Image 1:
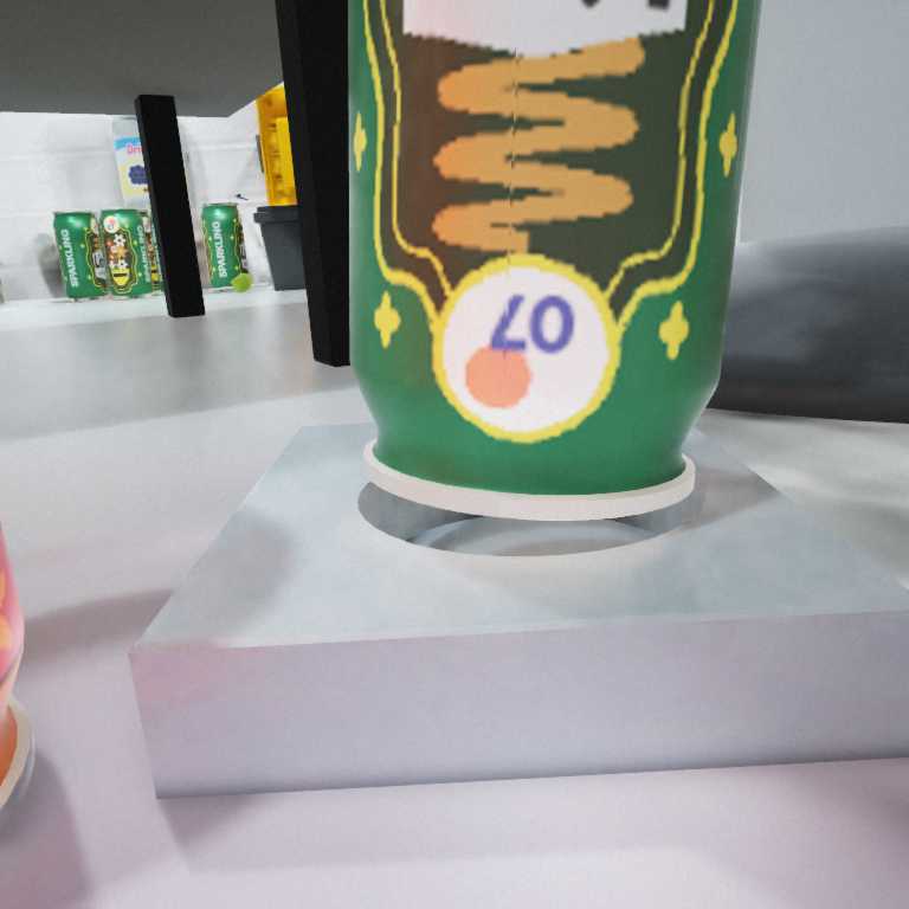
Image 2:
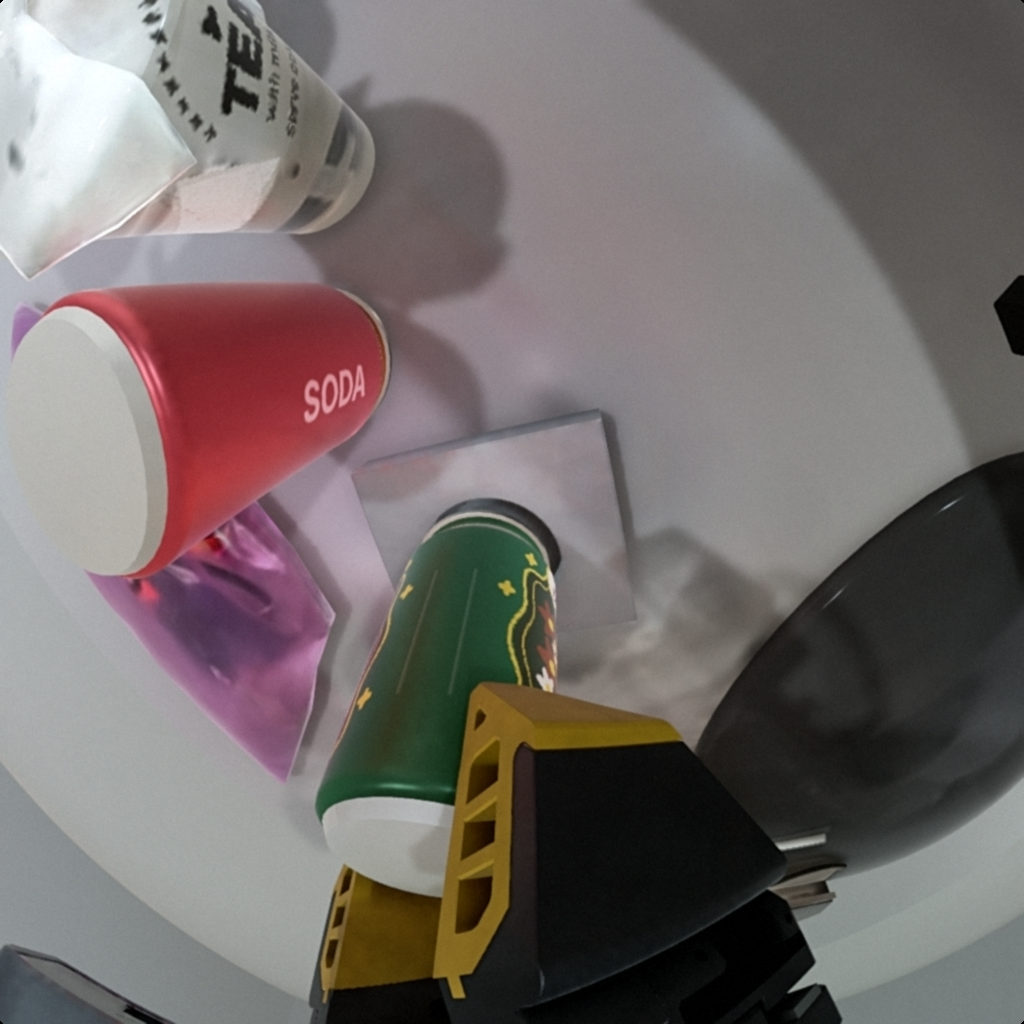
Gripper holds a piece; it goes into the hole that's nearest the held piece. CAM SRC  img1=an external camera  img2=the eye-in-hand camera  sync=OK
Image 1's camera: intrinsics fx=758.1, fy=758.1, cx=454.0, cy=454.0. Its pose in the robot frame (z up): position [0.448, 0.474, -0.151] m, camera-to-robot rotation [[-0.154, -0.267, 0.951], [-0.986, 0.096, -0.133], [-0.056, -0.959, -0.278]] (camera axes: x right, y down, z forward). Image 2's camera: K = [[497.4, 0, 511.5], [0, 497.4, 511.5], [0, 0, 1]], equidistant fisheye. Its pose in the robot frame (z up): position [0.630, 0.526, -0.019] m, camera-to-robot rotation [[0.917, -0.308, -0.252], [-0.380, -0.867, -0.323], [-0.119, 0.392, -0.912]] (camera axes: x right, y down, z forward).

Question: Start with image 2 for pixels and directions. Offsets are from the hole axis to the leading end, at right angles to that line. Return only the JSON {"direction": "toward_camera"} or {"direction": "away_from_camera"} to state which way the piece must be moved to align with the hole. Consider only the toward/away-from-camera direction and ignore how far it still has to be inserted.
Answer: {"direction": "toward_camera"}
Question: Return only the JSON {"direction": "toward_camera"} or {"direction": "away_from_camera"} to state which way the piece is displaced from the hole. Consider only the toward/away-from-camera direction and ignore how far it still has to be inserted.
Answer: {"direction": "away_from_camera"}
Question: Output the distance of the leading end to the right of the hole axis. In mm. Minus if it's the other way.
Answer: -2.4
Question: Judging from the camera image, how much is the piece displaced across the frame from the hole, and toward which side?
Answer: 2.4 mm toward the left
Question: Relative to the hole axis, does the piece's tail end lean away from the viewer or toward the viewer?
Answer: away
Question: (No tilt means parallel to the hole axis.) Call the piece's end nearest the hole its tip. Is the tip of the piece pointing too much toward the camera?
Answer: Yes
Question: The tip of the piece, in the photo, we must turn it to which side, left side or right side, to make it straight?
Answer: right
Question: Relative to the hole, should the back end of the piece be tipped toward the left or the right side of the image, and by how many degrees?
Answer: Toward the left side, 5 degrees
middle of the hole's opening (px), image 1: [527, 486]
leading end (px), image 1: [525, 469]
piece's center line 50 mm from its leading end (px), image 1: [542, 142]
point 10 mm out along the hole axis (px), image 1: [525, 429]
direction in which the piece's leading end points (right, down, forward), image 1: [-0.03, 0.97, 0.24]
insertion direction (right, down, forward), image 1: [0.06, 0.96, 0.28]
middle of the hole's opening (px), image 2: [491, 563]
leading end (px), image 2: [483, 567]
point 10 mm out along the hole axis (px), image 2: [487, 575]
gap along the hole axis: 3.9 mm
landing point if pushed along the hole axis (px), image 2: [485, 563]
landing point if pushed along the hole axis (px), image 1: [526, 491]
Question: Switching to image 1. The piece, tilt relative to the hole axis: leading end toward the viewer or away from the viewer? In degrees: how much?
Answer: toward, 3°
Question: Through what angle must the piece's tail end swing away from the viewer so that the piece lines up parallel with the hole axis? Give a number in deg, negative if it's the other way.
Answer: -3
